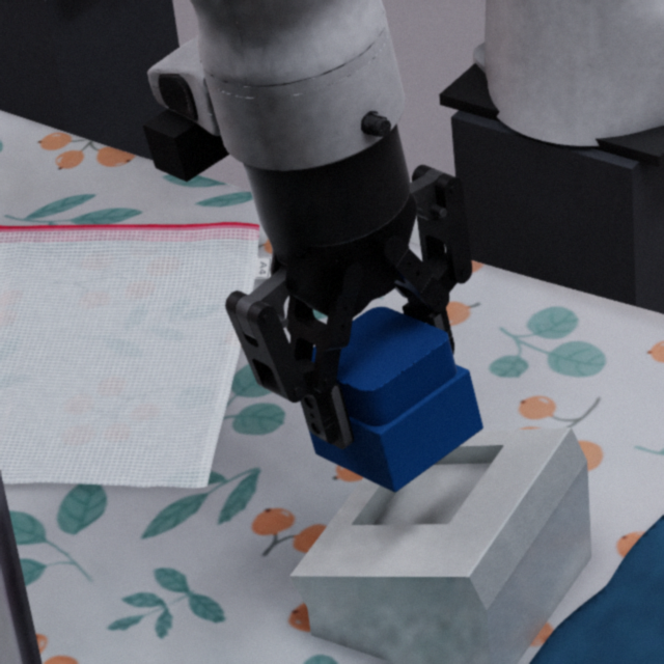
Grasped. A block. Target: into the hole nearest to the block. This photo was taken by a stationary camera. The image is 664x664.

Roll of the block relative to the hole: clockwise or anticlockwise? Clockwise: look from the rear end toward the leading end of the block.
Clockwise
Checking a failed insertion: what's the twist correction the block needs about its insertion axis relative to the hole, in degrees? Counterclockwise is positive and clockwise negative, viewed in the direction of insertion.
18°
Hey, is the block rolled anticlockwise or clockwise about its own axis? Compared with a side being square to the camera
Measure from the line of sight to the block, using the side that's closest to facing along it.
Anticlockwise
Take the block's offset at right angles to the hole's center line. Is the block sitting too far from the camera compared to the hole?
No
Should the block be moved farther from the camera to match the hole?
Yes
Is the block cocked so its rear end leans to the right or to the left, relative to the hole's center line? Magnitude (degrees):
10 degrees right
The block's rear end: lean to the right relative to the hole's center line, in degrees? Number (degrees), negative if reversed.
10
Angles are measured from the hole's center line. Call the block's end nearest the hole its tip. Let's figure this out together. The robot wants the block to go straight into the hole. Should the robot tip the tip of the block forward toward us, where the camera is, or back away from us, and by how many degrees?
Forward toward us, 6 degrees.
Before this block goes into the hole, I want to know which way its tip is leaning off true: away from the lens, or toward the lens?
Away from the lens
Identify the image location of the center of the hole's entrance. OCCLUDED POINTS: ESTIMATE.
(427,485)
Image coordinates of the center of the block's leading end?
(399,441)
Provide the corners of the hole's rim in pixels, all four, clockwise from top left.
(407,448), (504,444), (448,524), (350,525)
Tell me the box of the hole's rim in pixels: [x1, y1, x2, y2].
[350, 444, 504, 525]
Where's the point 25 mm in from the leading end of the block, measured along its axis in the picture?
(388,402)
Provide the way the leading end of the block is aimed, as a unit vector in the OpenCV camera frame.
[0.23, 0.82, 0.52]
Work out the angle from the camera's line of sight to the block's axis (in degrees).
56
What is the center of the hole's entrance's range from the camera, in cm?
137.6 cm
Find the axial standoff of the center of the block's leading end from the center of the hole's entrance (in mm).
38.9
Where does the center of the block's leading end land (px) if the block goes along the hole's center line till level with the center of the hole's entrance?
(429,500)
